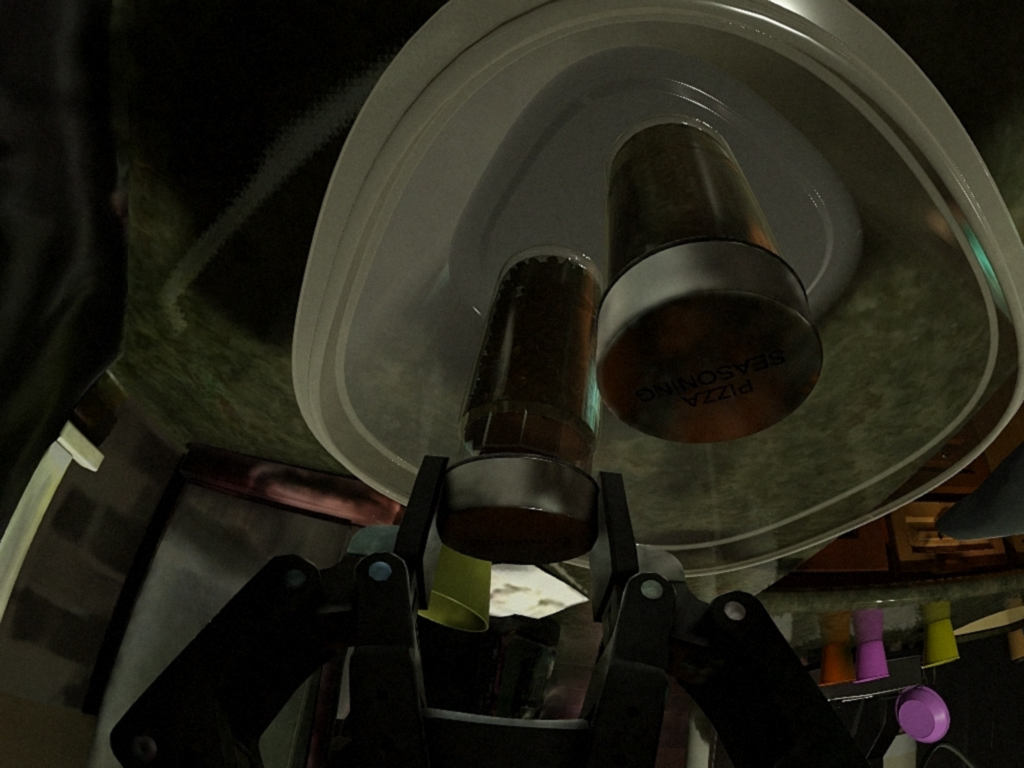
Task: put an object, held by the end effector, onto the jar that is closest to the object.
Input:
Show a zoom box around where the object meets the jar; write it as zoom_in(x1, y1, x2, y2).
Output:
zoom_in(420, 380, 710, 670)
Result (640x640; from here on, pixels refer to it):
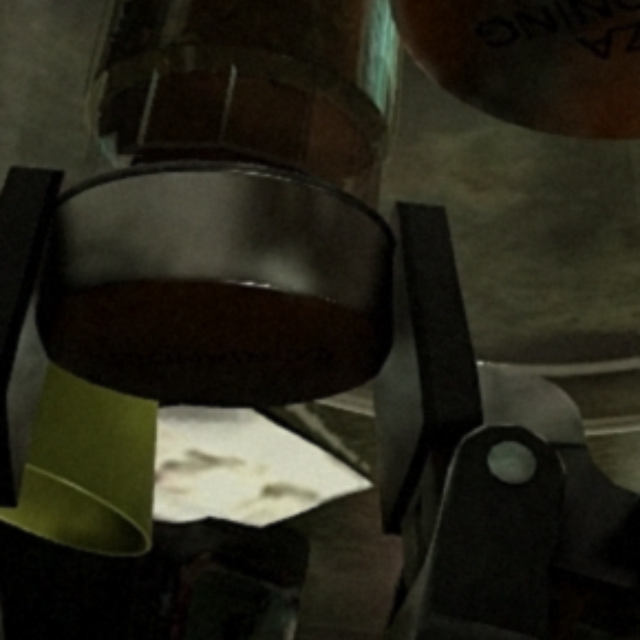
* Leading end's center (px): (217, 248)
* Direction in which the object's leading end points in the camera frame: [0.08, -0.77, 0.63]
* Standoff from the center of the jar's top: 2.0 mm
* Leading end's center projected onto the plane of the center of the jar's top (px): (220, 234)
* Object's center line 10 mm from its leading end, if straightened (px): (205, 321)
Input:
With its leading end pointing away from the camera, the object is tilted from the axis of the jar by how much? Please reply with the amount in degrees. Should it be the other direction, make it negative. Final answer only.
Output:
1
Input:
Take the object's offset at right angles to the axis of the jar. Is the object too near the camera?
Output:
No
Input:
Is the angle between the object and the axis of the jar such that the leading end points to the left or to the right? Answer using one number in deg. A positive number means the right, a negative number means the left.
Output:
-5
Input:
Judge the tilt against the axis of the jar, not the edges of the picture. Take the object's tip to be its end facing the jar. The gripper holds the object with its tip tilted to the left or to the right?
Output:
The tip is tilted to the left.
